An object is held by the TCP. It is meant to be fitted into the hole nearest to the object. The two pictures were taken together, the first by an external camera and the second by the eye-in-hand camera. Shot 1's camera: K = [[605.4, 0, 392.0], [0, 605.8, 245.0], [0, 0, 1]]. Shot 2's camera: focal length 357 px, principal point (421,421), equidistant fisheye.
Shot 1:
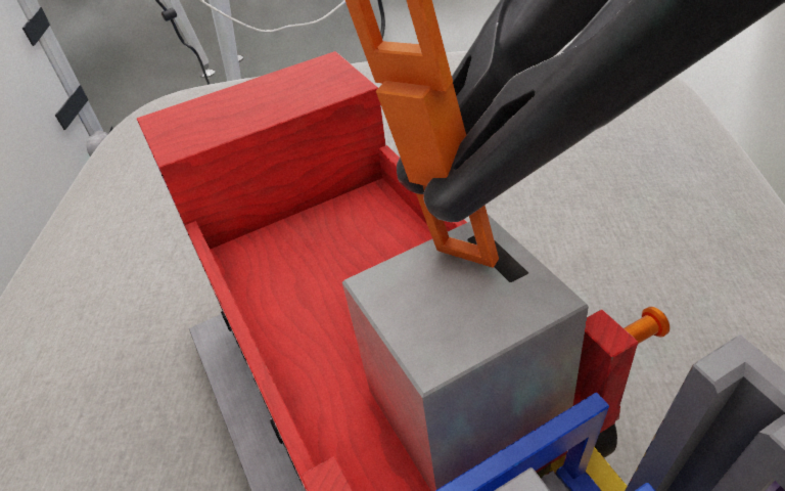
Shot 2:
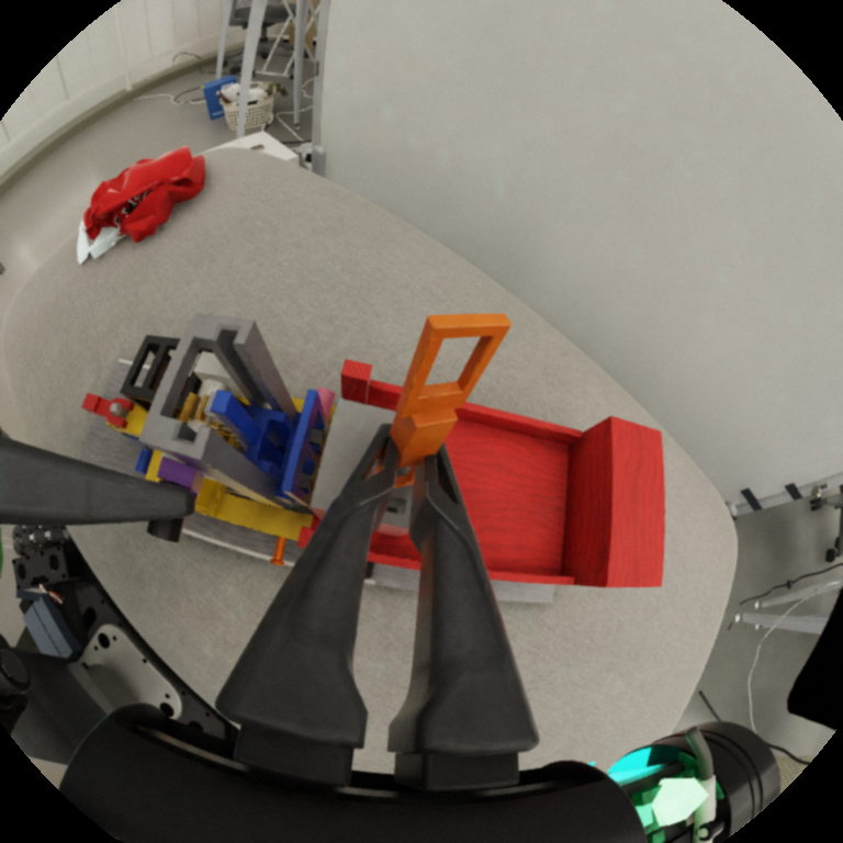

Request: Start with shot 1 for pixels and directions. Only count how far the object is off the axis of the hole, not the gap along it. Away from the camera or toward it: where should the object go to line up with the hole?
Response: Away from it
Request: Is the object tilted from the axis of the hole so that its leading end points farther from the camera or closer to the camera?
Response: Farther
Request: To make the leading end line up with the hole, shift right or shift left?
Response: Right
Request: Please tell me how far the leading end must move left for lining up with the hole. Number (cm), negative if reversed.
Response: -0.66
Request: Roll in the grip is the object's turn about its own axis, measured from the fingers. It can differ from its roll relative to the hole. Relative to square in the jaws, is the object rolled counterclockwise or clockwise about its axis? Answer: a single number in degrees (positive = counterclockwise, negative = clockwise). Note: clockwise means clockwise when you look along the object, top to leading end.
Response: +28
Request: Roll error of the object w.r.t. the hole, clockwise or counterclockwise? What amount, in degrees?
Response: Counterclockwise, 27 degrees
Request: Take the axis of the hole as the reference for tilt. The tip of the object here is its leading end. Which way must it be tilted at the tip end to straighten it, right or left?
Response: left
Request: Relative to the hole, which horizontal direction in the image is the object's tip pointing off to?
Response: Right
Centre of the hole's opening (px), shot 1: (496,255)
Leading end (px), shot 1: (467,254)
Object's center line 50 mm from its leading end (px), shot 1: (407,65)
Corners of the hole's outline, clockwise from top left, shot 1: (466,239), (484,230), (529,273), (510,283)
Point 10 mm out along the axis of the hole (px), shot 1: (496,222)
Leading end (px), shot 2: (392,484)
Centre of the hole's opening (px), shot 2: (380,502)
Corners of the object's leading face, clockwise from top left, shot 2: (369,485), (412,475), (414,484), (371,493)
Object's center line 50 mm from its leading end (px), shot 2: (434,398)
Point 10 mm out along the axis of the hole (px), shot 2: (383,497)
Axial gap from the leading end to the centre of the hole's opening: 0.17 cm
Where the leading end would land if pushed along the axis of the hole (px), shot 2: (391,485)
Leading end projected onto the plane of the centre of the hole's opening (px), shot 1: (467,260)
